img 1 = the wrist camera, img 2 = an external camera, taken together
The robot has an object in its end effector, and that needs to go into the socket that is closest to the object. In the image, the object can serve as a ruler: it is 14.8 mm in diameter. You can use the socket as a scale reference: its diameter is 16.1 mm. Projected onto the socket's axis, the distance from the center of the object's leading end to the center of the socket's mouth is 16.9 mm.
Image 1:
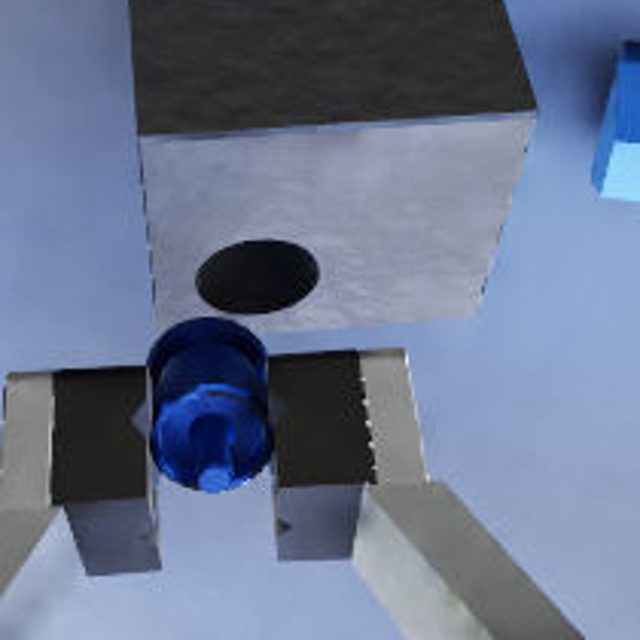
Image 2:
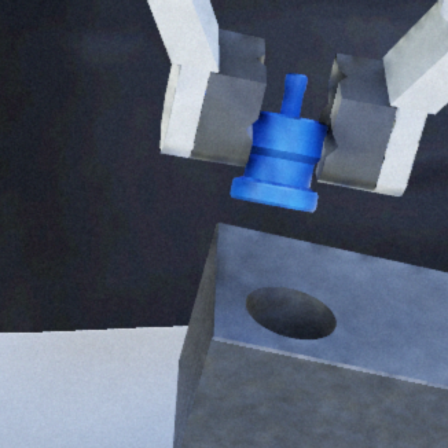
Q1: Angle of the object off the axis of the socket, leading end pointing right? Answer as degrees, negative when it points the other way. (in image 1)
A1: 0
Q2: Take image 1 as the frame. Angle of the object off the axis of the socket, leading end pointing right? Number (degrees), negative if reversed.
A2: 0
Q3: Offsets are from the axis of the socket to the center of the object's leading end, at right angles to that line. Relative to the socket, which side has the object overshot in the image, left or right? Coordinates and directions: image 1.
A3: Left
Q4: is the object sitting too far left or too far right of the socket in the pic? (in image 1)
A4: too far left
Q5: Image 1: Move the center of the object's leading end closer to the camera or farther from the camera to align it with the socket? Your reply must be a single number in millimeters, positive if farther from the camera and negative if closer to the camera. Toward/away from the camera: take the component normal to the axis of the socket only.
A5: 6
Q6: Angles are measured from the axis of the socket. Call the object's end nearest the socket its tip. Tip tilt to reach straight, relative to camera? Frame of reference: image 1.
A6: 28° toward the camera.
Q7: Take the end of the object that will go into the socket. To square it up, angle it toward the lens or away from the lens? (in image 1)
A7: Toward the lens
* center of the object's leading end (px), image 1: (208, 370)
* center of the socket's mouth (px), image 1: (257, 279)
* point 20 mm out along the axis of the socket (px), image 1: (274, 411)
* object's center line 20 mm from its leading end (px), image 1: (212, 466)
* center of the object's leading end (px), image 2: (272, 204)
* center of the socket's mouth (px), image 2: (291, 312)
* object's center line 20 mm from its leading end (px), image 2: (293, 88)
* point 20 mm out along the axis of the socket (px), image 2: (321, 214)
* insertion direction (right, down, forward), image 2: [-0.24, 0.83, 0.50]
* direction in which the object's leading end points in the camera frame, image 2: [-0.18, 0.98, 0.05]
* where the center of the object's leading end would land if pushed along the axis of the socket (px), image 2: (248, 287)
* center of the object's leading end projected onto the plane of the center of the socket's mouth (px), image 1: (197, 257)
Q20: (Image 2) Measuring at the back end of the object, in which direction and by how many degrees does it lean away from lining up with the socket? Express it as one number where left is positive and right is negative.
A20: +6°
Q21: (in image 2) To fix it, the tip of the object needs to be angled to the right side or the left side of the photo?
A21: It needs to be angled to the left side.
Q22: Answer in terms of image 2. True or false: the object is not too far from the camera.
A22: False
